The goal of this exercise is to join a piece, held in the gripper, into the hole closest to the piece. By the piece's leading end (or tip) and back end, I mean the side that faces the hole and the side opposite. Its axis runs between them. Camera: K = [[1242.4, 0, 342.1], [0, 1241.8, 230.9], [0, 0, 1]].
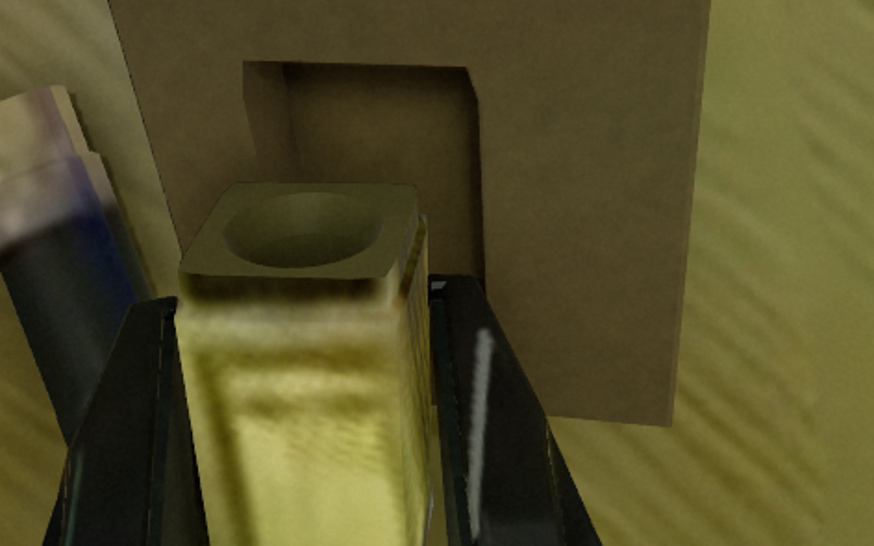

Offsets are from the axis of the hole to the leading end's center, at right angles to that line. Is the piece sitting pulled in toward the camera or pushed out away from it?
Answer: Pushed out away from the camera, 11.1 mm.
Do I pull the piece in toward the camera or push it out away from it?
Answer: Pull it in toward the camera, 11.1 mm.
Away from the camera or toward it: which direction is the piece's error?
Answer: Away from the camera.
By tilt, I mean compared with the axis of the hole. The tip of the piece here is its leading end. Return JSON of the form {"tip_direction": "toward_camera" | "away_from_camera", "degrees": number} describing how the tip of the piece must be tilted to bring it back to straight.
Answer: {"tip_direction": "toward_camera", "degrees": 16}
